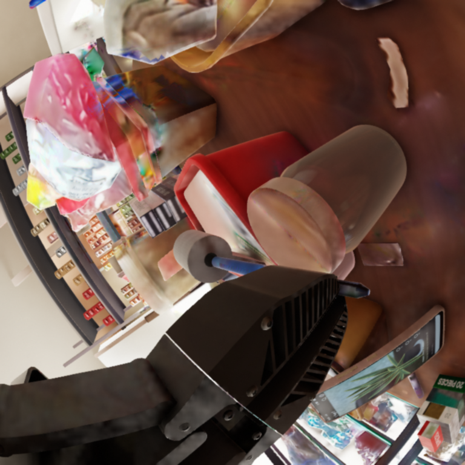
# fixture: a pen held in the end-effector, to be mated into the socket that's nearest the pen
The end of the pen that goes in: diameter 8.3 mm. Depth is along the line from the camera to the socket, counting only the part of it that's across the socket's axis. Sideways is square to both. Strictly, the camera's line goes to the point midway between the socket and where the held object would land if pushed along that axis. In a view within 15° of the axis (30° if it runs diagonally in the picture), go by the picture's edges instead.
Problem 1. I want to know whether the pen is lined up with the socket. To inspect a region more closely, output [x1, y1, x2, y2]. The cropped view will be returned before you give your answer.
[170, 230, 270, 330]
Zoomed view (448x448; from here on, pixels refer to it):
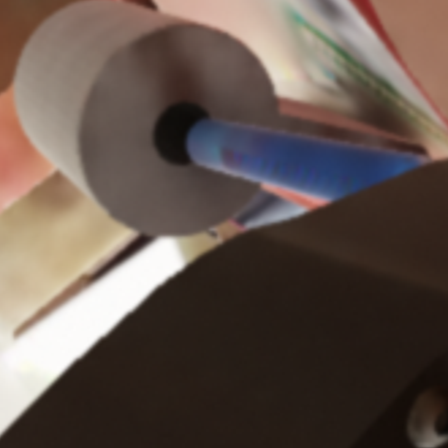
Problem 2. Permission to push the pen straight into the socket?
Not yet. Swing the pen's tail end 8° down in the image and 4° closer to the camera, pivoting on its leading end. Shift the pen 2.8 mm closer to the camera. Then push it straight in.
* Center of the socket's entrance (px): (183, 133)
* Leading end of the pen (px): (200, 140)
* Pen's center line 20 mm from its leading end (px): (267, 155)
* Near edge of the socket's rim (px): (157, 119)
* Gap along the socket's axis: 0.9 mm
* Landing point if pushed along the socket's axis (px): (198, 139)
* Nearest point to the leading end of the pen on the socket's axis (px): (185, 135)
